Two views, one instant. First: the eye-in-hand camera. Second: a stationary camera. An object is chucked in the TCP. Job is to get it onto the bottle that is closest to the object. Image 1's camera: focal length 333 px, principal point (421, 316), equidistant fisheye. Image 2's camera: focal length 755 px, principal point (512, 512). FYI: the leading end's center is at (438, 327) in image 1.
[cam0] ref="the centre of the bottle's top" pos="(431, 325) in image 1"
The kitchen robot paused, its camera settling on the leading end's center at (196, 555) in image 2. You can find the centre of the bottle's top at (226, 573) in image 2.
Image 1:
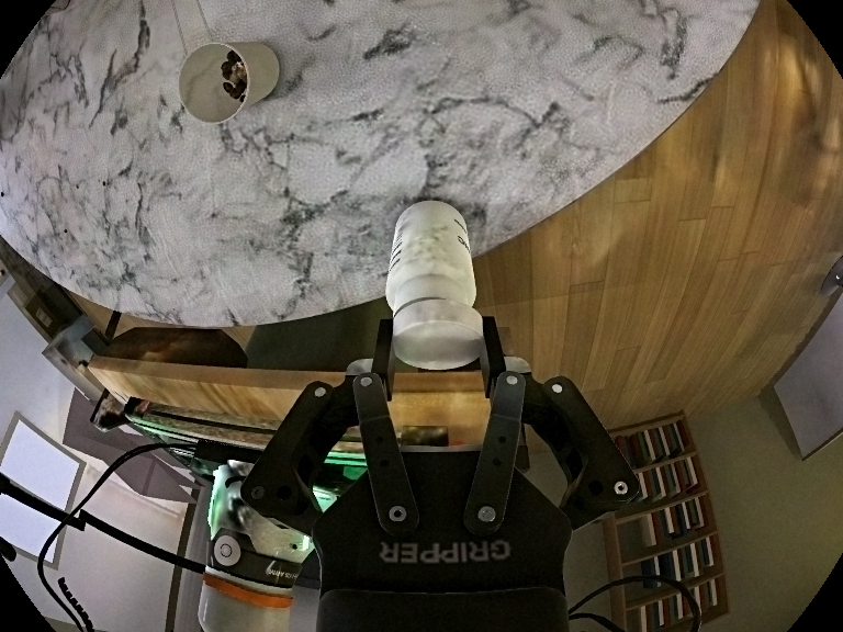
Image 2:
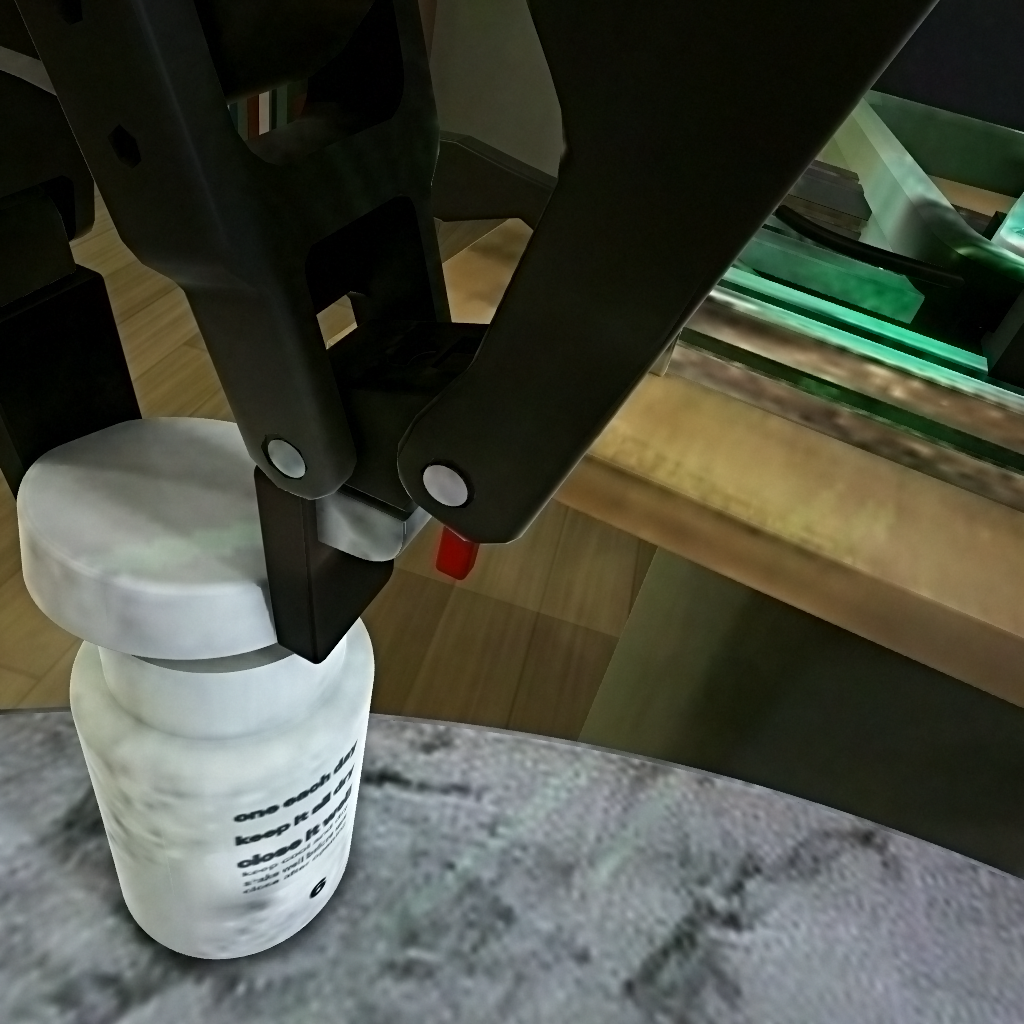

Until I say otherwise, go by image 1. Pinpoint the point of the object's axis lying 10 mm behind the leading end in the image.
(438, 344)
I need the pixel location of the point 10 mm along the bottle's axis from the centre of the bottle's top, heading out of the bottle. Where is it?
(431, 339)
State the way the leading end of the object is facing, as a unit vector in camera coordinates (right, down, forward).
[0.02, -0.81, 0.59]
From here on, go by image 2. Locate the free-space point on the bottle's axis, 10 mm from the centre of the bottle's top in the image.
(223, 529)
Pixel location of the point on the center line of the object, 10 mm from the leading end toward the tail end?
(199, 505)
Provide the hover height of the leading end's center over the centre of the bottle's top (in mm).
4.0
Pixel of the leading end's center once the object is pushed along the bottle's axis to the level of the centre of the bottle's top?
(197, 573)
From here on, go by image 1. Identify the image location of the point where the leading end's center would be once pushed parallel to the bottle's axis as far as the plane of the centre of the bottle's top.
(437, 321)
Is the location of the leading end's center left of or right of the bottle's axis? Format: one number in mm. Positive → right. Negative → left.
+3.6
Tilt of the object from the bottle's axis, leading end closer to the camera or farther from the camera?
closer
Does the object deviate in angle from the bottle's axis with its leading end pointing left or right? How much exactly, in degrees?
0 deg
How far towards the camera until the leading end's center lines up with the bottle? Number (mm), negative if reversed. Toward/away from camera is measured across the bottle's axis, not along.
-2.5
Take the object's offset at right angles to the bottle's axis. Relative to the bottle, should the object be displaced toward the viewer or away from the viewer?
Away from the viewer
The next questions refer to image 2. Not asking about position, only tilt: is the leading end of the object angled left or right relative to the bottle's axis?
left
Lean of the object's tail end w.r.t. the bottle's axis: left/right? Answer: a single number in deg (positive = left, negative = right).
-6
